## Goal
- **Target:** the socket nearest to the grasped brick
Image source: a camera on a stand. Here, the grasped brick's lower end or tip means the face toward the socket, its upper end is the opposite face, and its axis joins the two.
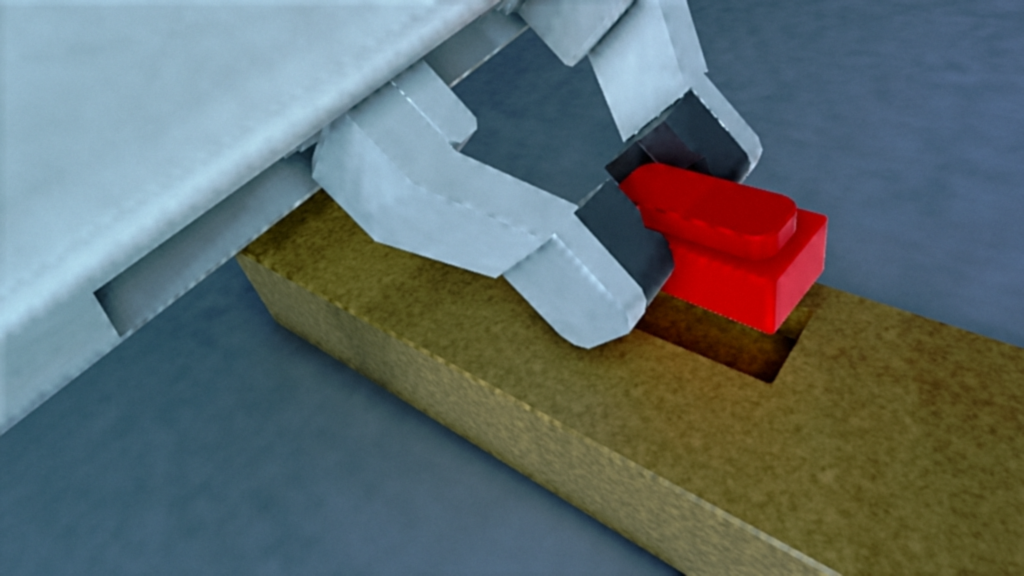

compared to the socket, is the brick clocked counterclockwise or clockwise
clockwise

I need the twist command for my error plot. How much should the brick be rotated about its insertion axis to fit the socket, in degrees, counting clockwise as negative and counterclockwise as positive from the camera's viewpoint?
5.3°

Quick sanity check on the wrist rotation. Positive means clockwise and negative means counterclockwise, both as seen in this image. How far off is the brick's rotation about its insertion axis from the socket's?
5.3°

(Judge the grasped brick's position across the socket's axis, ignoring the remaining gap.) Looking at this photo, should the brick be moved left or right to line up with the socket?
It should be moved left.

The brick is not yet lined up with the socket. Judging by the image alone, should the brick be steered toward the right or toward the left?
Toward the left

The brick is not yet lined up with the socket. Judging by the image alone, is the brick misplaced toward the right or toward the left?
Toward the right

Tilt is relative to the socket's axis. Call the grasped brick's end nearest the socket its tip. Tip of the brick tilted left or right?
Right

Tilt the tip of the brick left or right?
Left

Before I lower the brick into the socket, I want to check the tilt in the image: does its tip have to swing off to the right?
No

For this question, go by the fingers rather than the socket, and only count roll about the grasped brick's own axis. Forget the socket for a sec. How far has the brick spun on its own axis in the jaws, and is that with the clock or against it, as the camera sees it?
5.6 degrees with the clock

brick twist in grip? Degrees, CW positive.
+5.6°

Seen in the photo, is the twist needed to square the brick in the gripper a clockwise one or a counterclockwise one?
It's a counterclockwise twist.
